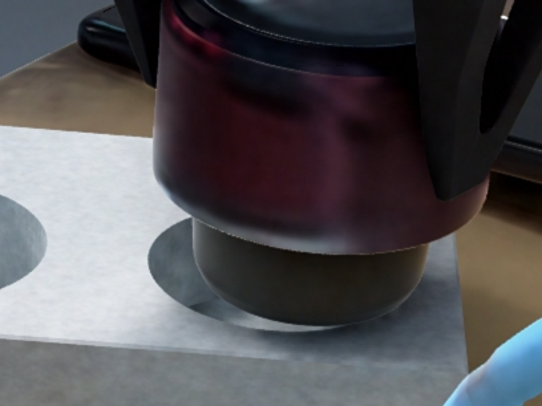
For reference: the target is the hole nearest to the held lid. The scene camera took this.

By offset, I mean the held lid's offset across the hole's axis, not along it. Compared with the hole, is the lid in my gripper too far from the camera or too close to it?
It's too close to the camera.
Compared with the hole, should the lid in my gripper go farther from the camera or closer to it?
It should go farther from the camera.
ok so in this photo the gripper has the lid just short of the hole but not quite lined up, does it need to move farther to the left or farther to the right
farther to the left
